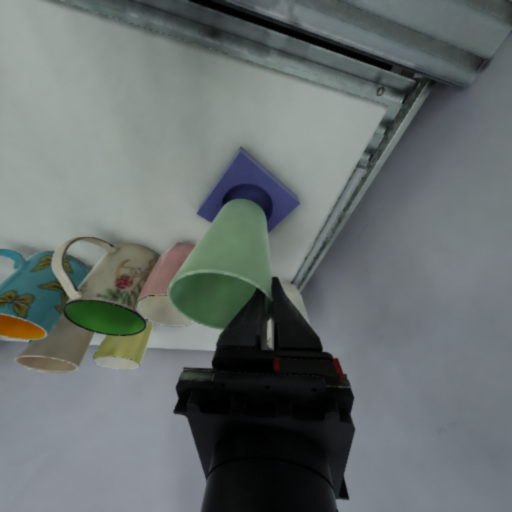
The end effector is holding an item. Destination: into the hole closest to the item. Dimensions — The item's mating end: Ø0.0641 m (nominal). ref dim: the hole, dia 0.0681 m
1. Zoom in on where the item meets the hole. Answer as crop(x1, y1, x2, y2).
crop(140, 140, 340, 340)
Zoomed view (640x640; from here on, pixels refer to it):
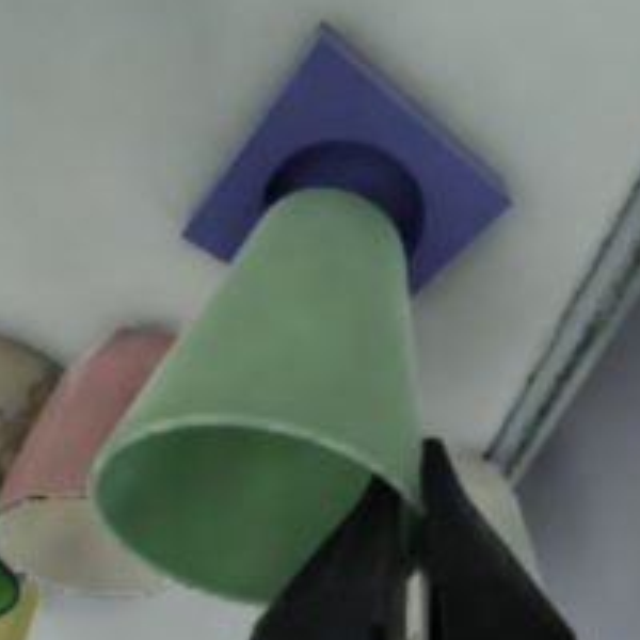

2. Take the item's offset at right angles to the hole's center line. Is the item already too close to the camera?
No

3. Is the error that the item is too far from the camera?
Yes

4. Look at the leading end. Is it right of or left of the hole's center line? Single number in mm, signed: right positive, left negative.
-5.0

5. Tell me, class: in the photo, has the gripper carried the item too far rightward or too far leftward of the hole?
It has carried it too far leftward.
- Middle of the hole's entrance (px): [343, 220]
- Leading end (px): [330, 254]
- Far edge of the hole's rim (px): [341, 287]
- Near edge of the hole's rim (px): [345, 140]
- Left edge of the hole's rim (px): [260, 218]
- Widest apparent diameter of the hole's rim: 165 px
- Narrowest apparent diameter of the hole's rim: 147 px
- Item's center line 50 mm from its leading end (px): [309, 333]
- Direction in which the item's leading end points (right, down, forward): [0.10, -0.69, 0.72]

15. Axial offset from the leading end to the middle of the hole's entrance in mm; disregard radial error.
Hard to tell at this size: roughly 0 to 21 mm. A closer look would settle it.
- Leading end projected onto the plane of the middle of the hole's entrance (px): [330, 238]
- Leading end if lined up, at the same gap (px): [343, 236]
